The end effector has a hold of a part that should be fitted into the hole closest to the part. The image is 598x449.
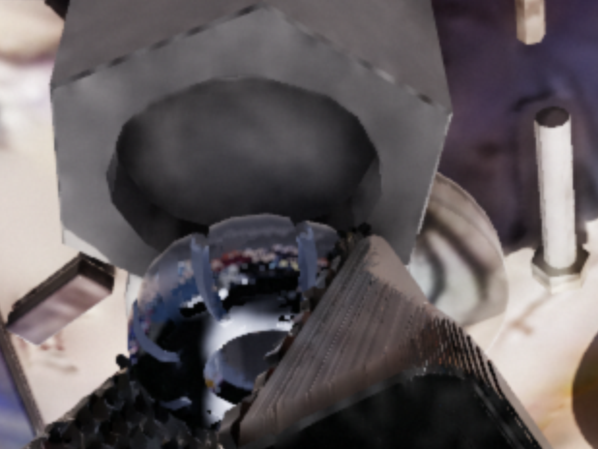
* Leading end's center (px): (255, 292)
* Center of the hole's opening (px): (245, 184)
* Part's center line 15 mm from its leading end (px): (265, 367)
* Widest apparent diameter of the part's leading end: 230 px
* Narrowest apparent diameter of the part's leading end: 155 px
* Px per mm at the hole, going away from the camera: 4.8
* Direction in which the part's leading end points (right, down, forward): [-0.11, -0.65, 0.75]
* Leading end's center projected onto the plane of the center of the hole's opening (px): (256, 267)
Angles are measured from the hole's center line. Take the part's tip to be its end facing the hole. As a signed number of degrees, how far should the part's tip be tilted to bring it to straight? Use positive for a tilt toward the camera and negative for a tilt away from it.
+3°
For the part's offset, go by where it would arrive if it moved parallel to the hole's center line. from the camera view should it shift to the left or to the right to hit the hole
to the left
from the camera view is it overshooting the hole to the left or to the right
to the right
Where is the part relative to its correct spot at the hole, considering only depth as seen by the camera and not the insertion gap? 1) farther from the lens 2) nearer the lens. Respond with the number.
1
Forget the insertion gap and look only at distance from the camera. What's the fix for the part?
Move it toward the camera.
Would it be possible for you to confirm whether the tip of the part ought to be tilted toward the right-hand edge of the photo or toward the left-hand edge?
It ought to be tilted toward the right-hand edge.
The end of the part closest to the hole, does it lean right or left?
It leans left.
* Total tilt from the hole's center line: 7 deg
